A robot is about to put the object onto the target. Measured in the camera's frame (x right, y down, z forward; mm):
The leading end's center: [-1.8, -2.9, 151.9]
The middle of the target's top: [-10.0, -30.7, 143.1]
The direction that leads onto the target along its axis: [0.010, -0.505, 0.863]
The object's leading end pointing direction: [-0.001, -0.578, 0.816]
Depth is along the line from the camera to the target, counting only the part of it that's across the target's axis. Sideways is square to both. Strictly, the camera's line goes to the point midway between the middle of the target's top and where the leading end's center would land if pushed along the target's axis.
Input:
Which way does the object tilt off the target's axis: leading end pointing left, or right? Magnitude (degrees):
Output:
1° left
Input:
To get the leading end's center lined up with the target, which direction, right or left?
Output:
left
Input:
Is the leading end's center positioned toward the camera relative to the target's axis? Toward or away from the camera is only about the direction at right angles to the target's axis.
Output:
no
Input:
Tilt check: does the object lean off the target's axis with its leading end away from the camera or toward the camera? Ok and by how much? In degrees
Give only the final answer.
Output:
5° toward
